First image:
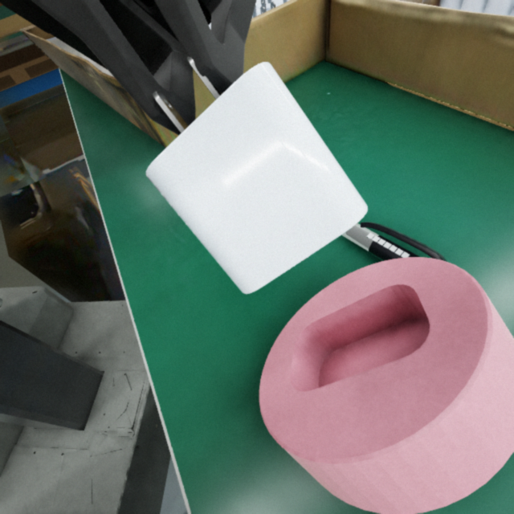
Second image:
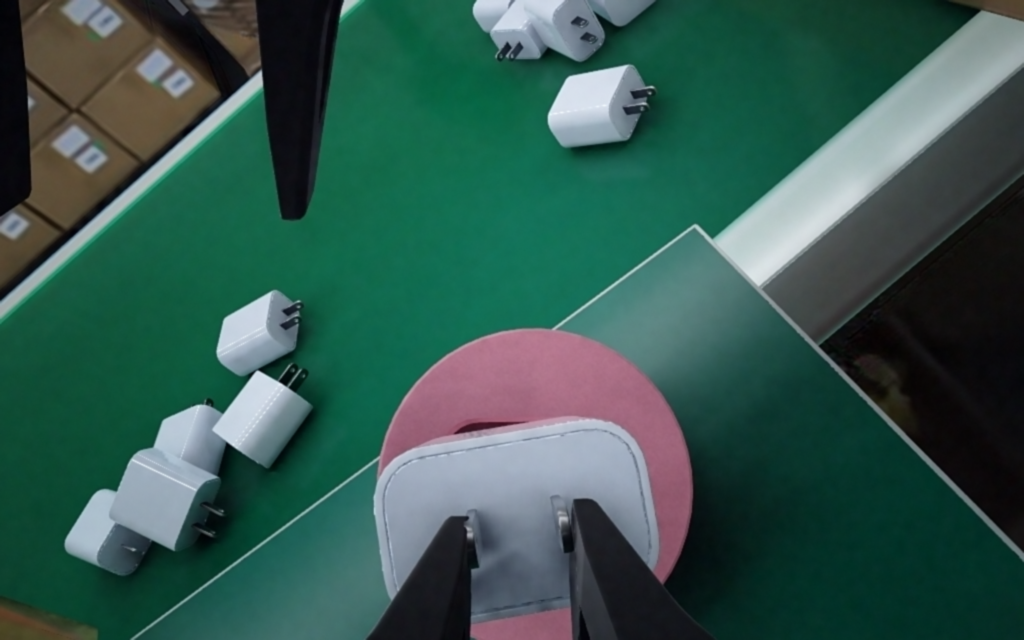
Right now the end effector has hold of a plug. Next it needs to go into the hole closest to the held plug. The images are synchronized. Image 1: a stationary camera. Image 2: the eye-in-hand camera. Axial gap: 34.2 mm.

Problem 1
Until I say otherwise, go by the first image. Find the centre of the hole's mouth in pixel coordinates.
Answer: (350, 335)

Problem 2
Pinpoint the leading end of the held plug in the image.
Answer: (302, 247)

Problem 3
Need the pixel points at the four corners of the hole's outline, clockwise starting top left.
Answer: (296, 330), (409, 276), (440, 344), (286, 399)

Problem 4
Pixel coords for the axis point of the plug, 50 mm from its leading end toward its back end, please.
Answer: (192, 102)

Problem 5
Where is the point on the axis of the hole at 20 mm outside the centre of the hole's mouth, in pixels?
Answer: (314, 292)

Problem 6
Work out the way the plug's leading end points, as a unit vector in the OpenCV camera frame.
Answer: [0.61, 0.77, 0.17]

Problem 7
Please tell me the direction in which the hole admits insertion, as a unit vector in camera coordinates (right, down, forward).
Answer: [0.63, 0.74, 0.24]

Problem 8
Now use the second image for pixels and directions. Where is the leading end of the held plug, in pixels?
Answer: (513, 492)

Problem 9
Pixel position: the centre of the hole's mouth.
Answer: (535, 483)

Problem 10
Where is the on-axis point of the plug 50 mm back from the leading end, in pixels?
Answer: (517, 530)

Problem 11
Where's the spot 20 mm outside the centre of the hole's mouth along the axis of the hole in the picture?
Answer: (537, 485)

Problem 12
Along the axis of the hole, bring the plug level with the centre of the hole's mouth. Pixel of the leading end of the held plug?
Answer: (513, 489)

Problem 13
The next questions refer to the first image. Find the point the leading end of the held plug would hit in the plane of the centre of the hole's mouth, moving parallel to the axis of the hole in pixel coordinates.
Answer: (364, 326)

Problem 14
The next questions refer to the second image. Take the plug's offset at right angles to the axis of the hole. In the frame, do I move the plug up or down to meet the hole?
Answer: up

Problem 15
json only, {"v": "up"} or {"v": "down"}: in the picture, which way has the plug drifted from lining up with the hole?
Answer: {"v": "down"}

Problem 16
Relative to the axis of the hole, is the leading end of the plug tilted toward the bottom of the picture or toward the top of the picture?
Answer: Up

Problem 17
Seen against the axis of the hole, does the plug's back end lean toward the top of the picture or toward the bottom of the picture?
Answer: Down

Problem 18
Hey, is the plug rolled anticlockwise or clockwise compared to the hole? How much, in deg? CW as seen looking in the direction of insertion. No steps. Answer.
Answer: Anticlockwise, 8.6°

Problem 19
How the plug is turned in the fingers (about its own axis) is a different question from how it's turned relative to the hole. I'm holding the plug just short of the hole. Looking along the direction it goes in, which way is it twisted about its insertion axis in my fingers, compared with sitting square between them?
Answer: Counterclockwise

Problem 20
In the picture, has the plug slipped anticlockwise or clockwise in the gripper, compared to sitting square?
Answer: anticlockwise
